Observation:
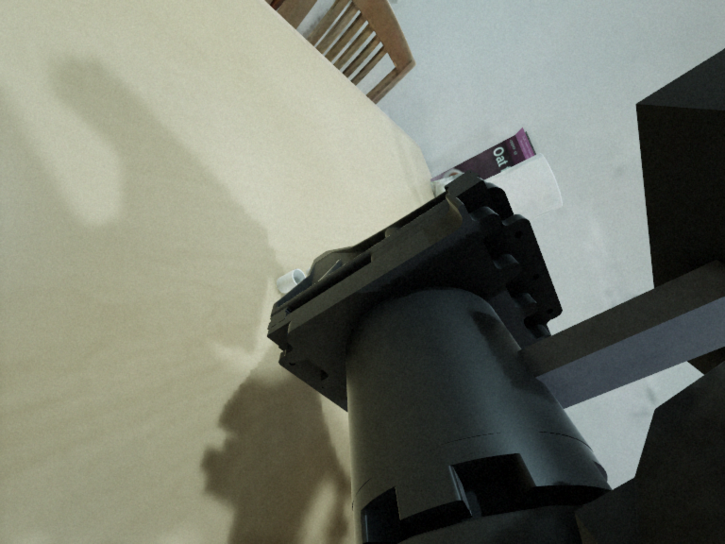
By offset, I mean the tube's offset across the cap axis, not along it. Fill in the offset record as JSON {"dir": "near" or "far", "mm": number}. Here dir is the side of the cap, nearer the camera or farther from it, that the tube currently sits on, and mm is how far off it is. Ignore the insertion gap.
{"dir": "near", "mm": 7}
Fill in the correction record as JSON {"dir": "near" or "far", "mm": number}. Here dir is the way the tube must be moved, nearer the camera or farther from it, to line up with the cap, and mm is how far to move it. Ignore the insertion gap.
{"dir": "far", "mm": 7}
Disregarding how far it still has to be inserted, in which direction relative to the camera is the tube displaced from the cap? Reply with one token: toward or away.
toward
